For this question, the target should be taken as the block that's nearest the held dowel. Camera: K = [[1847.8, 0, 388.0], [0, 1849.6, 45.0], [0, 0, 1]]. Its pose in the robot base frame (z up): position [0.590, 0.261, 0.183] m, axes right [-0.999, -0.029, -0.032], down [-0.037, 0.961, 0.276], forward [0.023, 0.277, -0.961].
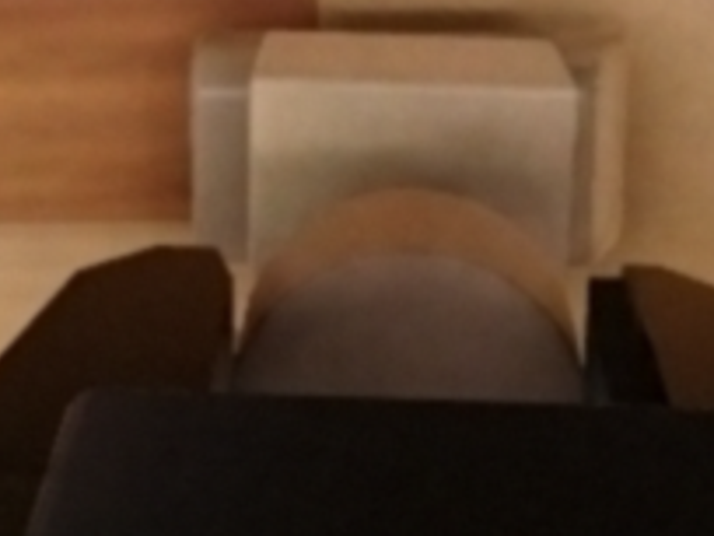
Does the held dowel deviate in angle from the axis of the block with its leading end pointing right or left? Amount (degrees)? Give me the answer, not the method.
Left, 1.0°
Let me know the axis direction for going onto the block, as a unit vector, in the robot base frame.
[0.00, 0.00, -1.00]
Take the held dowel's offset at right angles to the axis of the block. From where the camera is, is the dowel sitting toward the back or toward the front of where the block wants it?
back
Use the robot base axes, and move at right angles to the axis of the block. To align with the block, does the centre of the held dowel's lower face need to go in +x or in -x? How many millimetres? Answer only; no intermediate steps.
+x, 0.4 mm
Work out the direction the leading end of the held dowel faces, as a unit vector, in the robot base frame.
[0.02, 0.04, -1.00]
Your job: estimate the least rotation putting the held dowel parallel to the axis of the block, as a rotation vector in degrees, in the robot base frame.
[-2, 1, 0]
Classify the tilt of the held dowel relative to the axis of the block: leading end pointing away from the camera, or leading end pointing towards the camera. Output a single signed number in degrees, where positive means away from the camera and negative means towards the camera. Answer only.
2.1
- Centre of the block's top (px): (408, 238)
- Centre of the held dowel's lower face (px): (408, 343)
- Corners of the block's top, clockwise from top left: (247, 75), (581, 87), (562, 394), (245, 381)
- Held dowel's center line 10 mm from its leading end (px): (407, 396)
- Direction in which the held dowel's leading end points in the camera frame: [0.01, -0.24, 0.97]
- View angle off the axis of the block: 22.0°
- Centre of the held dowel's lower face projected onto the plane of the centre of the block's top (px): (412, 260)
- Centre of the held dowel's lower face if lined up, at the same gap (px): (404, 319)
